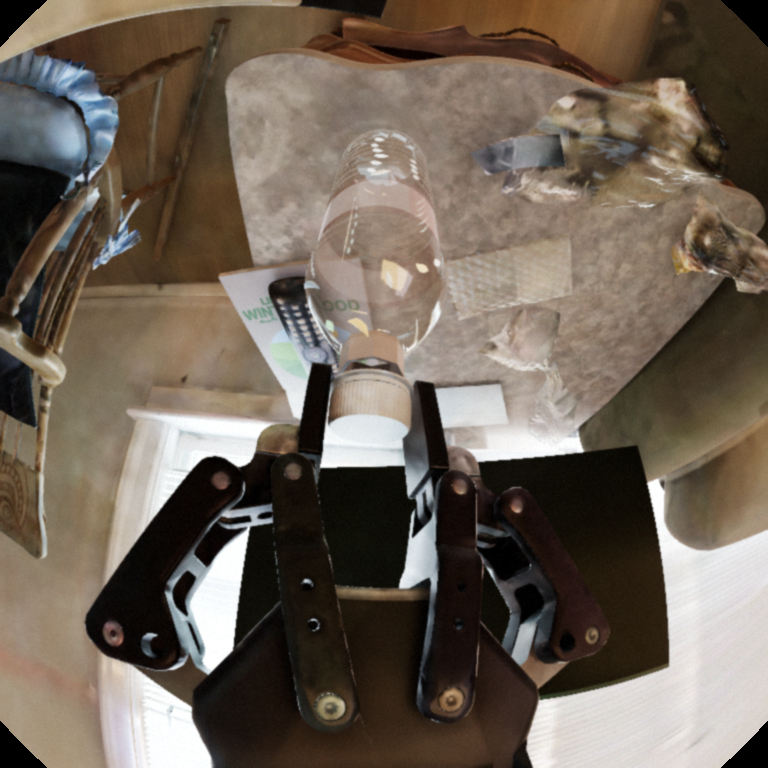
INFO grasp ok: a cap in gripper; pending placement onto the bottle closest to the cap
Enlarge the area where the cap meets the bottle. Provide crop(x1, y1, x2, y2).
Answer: crop(290, 300, 430, 440)
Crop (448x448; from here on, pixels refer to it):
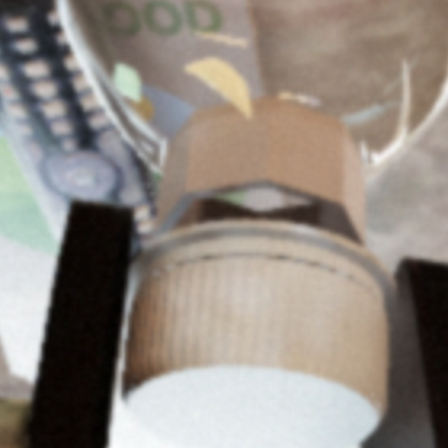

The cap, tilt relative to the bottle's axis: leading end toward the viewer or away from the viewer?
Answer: toward

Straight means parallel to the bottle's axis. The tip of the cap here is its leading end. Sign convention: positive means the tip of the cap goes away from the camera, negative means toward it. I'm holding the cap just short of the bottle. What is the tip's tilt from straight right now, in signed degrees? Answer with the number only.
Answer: -3

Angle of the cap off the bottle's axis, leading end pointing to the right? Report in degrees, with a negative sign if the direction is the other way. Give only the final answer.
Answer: 1

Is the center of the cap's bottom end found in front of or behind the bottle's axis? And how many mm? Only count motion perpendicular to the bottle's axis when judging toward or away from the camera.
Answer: in front, 0.1 mm
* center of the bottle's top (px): x=259, y=242
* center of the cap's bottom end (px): x=260, y=288
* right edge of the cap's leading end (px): x=395, y=297
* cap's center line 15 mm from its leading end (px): x=252, y=412
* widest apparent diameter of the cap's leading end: 271 px
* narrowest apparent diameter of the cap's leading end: 129 px
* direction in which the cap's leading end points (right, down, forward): [0.04, -0.87, 0.49]
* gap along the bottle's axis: 6.3 mm
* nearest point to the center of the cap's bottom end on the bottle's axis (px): x=257, y=288
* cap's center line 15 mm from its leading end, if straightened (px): x=254, y=410
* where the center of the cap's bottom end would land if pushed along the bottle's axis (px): x=262, y=241
